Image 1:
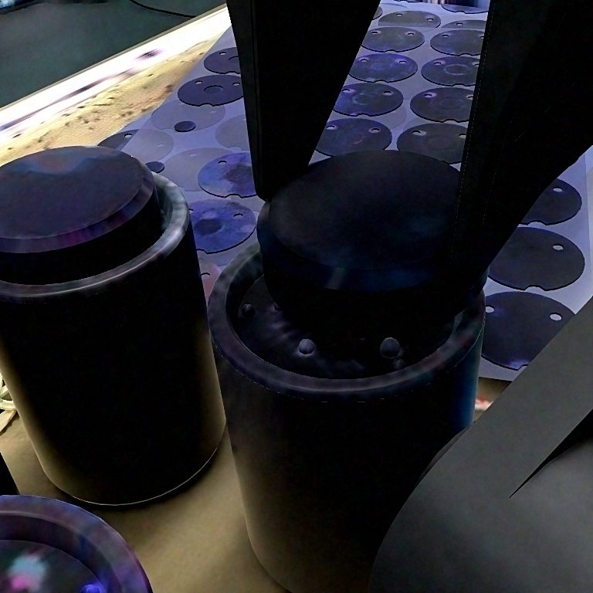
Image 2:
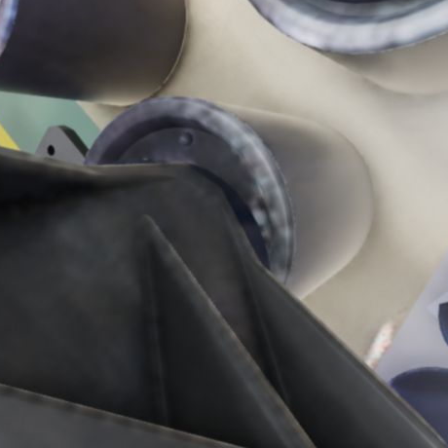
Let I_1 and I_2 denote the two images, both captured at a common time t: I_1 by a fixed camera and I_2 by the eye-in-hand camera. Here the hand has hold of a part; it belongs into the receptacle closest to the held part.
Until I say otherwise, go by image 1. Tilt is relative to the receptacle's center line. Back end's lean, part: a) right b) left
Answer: b
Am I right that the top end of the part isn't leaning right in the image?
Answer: Yes
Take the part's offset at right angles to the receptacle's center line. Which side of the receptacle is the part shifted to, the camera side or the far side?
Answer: The far side, 6 mm.
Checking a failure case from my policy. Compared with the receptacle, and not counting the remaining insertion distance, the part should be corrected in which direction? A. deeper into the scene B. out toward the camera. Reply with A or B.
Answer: B
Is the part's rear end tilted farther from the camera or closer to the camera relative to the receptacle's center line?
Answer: Closer
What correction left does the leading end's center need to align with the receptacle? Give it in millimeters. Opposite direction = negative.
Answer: 8
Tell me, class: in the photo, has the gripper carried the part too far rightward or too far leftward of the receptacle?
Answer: It has carried it too far rightward.
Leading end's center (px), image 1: (374,260)
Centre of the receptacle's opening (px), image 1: (344,292)
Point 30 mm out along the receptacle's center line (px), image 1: (340,193)
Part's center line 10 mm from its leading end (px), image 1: (373,229)
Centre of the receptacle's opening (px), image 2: (164,235)
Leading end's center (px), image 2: (168,273)
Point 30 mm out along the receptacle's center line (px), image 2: (90,254)
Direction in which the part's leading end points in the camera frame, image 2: [0.57, -0.19, 0.80]
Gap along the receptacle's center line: 6 mm
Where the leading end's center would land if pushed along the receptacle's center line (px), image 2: (179,269)
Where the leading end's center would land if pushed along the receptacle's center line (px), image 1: (374,277)
